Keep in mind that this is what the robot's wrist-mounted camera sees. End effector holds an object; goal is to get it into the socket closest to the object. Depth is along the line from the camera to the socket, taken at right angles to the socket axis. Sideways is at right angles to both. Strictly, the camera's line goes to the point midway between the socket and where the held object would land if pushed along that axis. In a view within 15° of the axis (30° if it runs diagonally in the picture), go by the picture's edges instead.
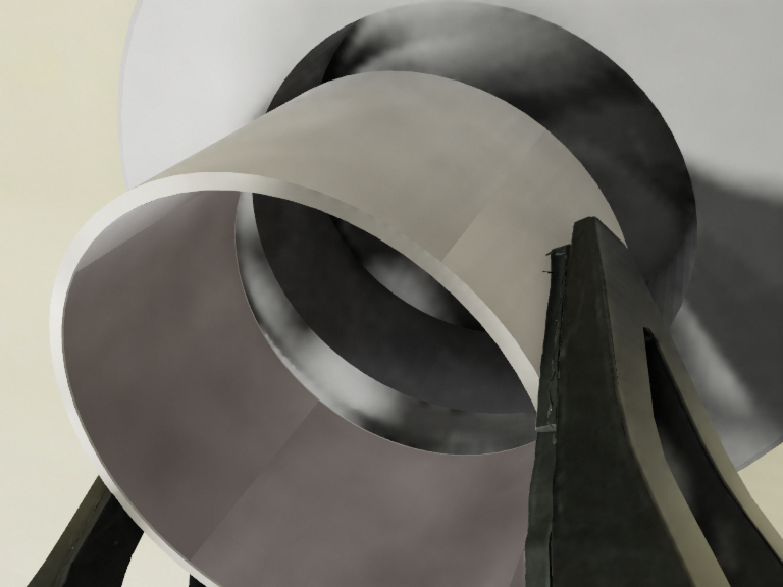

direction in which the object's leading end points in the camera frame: [0.39, -0.46, 0.80]
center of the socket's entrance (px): [456, 235]
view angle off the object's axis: 36.0 deg
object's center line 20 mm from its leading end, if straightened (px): [375, 350]
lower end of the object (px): [411, 289]
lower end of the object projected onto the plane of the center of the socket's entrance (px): [417, 279]
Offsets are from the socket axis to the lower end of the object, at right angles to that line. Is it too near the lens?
No
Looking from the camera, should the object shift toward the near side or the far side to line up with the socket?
Near side
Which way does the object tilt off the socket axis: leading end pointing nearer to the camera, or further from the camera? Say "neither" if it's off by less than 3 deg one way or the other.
neither
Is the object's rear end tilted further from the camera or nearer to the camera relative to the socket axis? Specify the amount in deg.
0.4 deg nearer
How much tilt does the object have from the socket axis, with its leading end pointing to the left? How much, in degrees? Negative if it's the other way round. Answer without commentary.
-4.8
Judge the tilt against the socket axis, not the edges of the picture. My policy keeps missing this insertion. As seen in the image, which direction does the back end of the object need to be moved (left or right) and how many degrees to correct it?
Right, 4.8 degrees
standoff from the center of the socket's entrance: 3.7 mm
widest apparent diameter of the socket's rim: 457 px
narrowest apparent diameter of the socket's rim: 397 px
